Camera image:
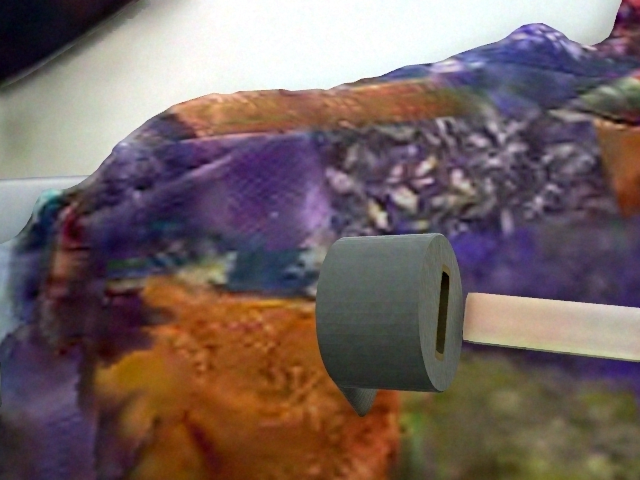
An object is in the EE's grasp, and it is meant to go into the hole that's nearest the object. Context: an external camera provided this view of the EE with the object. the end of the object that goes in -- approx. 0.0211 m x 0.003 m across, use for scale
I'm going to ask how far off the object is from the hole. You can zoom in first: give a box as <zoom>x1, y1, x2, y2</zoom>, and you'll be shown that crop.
<zoom>350, 190, 620, 460</zoom>
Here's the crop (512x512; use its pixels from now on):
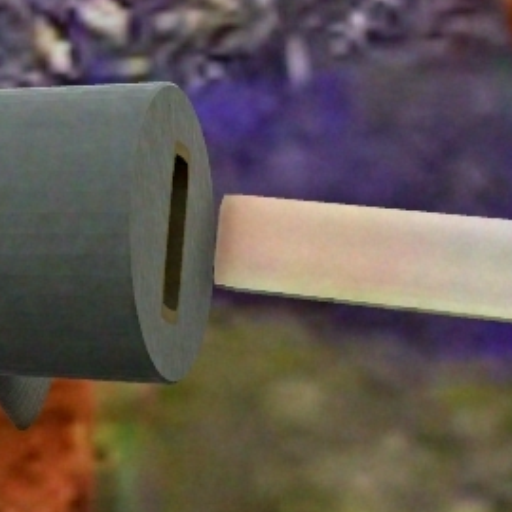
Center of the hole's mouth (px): (176, 231)
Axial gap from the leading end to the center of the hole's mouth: 1.0 mm

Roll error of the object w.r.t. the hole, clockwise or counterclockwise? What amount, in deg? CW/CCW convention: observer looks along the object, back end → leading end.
20° clockwise
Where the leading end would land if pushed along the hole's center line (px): (209, 239)

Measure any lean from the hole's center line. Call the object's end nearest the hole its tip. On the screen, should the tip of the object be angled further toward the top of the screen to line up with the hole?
No

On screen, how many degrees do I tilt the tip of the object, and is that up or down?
6°, down
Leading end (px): (214, 239)

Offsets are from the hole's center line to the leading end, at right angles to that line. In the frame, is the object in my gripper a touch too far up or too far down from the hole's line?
down

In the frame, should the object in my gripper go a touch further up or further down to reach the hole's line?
up
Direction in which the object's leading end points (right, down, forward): [-0.95, -0.07, 0.30]

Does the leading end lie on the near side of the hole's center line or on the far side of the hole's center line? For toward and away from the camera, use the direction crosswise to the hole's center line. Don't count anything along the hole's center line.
Far side

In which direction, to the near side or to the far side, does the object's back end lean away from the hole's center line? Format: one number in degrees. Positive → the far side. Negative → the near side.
9

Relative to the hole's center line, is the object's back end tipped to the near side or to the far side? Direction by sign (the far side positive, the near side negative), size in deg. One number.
9
